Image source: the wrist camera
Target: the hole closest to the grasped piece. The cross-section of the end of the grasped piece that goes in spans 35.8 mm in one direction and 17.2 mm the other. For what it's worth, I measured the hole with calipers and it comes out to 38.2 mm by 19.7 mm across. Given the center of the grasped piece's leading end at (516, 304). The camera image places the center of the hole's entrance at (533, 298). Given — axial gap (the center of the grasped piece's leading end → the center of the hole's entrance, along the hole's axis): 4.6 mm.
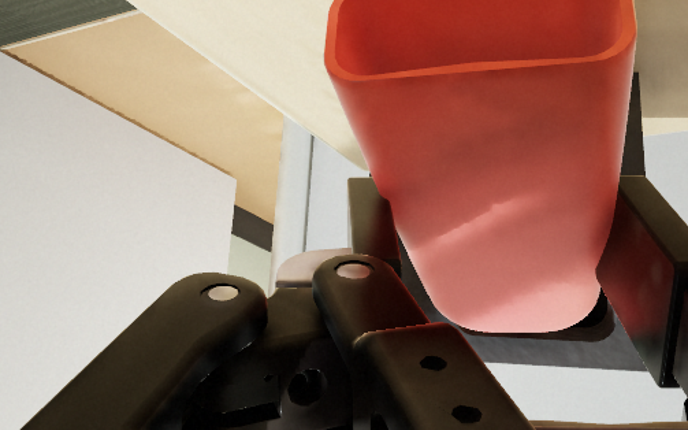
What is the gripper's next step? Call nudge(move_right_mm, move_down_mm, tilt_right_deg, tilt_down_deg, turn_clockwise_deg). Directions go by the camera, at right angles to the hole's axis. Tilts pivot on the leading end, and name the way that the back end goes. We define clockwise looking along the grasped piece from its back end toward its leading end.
nudge(4.2, -0.8, 6, 33, 3)
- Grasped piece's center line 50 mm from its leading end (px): (500, 204)
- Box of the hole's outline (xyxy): [452, 255, 617, 341]
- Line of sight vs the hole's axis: 11°
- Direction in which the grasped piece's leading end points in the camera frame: [0.27, 0.52, 0.81]
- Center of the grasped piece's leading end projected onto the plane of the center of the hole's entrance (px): (515, 300)
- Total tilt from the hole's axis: 34°
